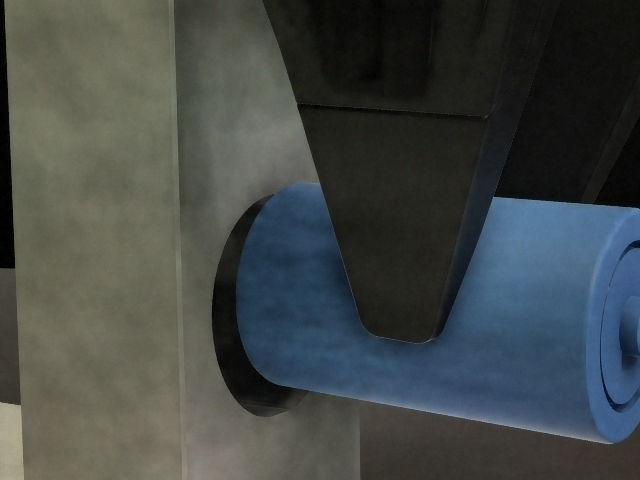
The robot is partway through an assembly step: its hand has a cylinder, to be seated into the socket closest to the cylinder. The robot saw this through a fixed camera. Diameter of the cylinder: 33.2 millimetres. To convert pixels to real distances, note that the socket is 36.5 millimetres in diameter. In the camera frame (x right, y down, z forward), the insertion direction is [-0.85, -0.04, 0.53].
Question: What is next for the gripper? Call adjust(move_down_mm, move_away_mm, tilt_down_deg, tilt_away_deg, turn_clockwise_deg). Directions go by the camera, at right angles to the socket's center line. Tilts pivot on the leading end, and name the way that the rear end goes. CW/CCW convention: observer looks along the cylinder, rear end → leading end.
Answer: adjust(3.8, -0.7, -3, 1, 0)
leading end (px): (291, 283)
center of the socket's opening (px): (278, 305)
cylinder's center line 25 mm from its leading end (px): (425, 300)
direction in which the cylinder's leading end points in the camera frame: [-0.84, -0.09, 0.54]
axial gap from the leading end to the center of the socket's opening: 1.9 mm
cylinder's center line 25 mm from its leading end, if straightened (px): (426, 292)
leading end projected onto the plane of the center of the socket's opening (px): (282, 282)
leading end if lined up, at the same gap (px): (287, 306)
